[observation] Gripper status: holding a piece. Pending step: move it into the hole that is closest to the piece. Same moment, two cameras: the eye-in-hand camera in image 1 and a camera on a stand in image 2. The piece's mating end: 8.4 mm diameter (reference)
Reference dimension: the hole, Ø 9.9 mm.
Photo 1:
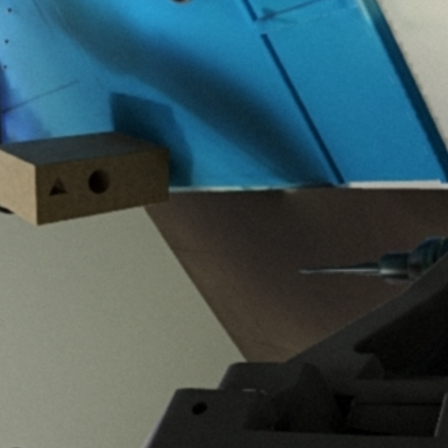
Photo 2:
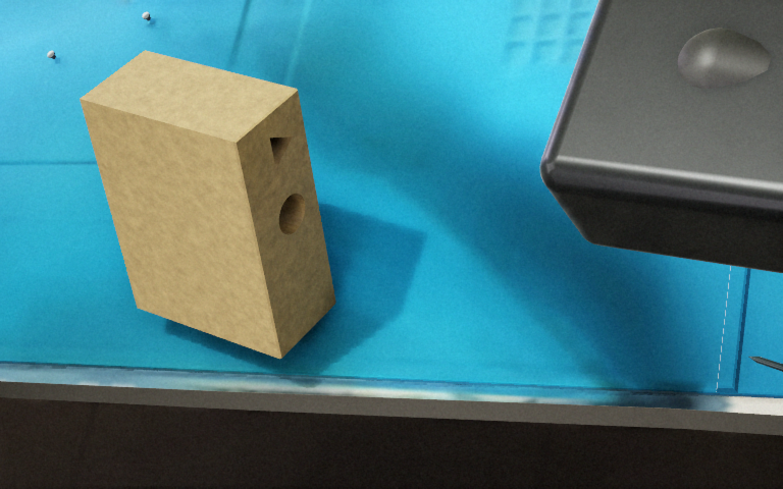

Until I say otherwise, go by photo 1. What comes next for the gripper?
Swing the piece's rear end 20° down in the image and 8° towards the camera, pivoting on its leading end. Move the piece 2 mm up in the image. Then push it straight in.
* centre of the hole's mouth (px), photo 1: [99, 181]
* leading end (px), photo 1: [297, 270]
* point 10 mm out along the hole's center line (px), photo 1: [112, 186]
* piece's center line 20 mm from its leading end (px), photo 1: [359, 269]
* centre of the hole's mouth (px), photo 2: [292, 214]
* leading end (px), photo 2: [748, 356]
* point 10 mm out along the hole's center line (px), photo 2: [327, 224]
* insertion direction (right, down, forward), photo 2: [-0.83, -0.25, 0.50]
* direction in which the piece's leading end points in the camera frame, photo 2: [-0.94, -0.31, 0.15]
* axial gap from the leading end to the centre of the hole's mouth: 113 mm
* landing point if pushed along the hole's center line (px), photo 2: [286, 216]
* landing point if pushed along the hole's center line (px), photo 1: [97, 187]
